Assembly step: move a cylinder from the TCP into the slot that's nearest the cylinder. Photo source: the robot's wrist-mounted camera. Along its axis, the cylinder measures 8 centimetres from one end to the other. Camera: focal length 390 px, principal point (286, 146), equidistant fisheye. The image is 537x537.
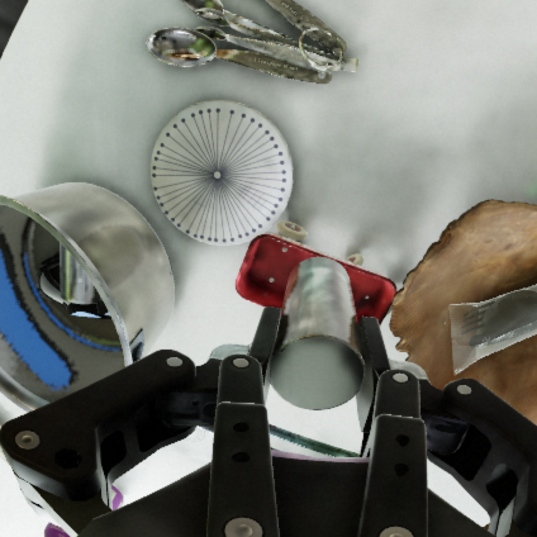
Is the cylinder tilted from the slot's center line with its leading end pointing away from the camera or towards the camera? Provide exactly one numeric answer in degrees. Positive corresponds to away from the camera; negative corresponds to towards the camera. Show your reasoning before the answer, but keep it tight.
If it were straight, the cylinder would be seen about 25° from end-on
It's seen about 23° from end-on
Its back end leans 25 - 23 = 2° towards the camera, so its leading end points away from the camera
Answer: 2

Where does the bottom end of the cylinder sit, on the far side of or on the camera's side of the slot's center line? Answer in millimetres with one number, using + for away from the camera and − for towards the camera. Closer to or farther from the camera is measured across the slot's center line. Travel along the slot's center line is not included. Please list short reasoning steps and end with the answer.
Leading end at (318, 285), slot at (315, 291)
Gap along the axis ≈ 37.7 mm
Pushed straight in, it lands at (319, 259)
Its miss has a component of 32.2 px towards the camera
Scale that way ≈ 1.47 px/mm
Offset = 32.2 / 1.47 = 21.9 mm
Answer: -21.9

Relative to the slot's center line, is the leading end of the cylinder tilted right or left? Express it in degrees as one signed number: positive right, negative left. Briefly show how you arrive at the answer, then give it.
Leading end at (318, 285)
50 mm back along its center line: (318, 332)
If it were straight, that would be at (317, 337)
The difference has a component of 0.3 px right
At about 2.53 px/mm, that's 0.3 / 2.53 = 0.1 mm
Its back end leans asin(0.1 / 50) = 0° that way
Answer: 0

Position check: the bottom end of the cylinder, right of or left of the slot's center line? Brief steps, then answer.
Leading end at (318, 285), slot at (315, 291)
Gap along the axis ≈ 37.7 mm
Pushed straight in, it lands at (319, 259)
Its miss has a component of 2.5 px right
Scale that way ≈ 1.63 px/mm
Offset = 2.5 / 1.63 = 1.5 mm
Answer: right

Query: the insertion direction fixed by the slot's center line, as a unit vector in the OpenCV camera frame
[0.09, -0.09, 0.99]

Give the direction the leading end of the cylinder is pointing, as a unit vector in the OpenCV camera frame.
[0.08, -0.04, 1.00]

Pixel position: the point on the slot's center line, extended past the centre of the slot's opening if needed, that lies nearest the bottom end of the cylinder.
(314, 321)
